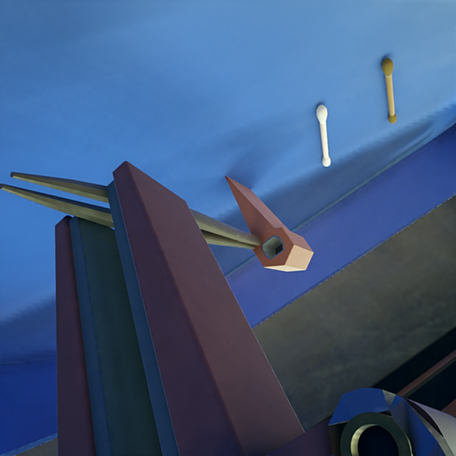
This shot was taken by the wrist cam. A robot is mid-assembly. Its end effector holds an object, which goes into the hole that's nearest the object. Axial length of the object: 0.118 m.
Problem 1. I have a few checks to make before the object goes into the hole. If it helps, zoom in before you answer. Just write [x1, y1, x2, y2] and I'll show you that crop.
[220, 180, 320, 280]
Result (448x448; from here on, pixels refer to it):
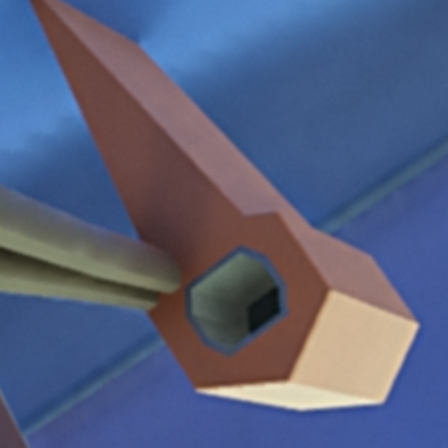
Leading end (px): (151, 278)
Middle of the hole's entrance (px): (235, 300)
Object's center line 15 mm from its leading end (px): (90, 263)
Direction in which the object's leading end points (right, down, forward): [0.42, 0.12, 0.90]
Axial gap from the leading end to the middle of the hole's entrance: 2 mm
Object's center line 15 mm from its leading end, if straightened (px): (90, 259)
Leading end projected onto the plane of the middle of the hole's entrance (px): (157, 280)
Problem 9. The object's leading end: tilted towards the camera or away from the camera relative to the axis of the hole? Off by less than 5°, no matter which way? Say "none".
none
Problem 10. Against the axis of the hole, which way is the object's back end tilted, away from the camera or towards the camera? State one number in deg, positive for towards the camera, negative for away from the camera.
1
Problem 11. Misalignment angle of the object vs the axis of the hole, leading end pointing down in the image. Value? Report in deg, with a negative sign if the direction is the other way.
-1
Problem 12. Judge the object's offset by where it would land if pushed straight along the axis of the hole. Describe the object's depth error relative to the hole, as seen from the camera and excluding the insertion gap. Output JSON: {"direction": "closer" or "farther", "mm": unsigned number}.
{"direction": "farther", "mm": 8}
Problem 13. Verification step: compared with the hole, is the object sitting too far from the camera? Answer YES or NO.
YES
